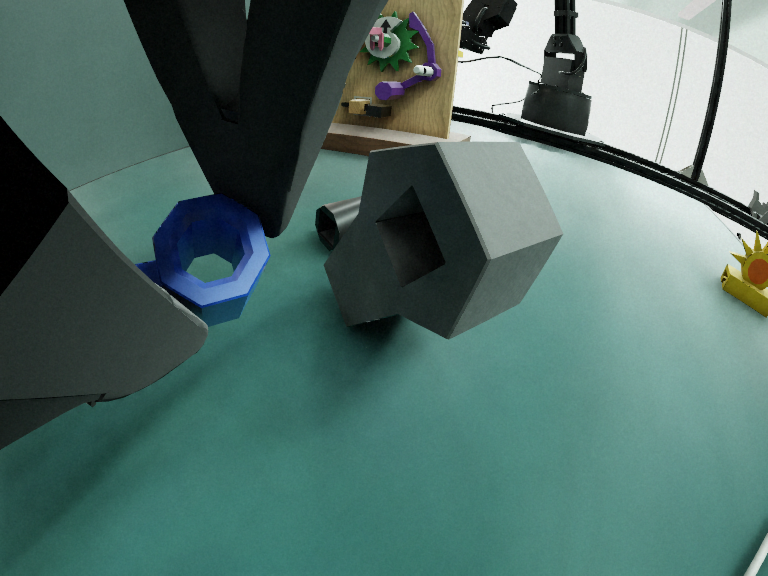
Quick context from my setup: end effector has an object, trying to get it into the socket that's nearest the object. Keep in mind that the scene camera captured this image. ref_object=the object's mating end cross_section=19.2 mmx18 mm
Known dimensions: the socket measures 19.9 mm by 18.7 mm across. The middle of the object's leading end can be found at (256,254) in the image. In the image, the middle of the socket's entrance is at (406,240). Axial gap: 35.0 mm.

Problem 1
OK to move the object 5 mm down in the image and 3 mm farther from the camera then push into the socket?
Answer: Yes. It's already straight, so go ahead.

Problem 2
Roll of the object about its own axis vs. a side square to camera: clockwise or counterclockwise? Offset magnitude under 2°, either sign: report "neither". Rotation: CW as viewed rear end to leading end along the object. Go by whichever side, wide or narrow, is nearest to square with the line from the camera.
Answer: counterclockwise

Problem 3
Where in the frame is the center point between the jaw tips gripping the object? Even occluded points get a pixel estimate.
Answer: (212,268)

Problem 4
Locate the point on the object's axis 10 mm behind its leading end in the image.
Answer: (205,267)

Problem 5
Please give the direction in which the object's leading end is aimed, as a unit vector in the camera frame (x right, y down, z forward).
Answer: [0.82, -0.24, 0.52]

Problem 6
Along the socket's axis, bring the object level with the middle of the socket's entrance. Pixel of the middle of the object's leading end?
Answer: (408,218)

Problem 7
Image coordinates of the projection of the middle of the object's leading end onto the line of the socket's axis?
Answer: (260,279)
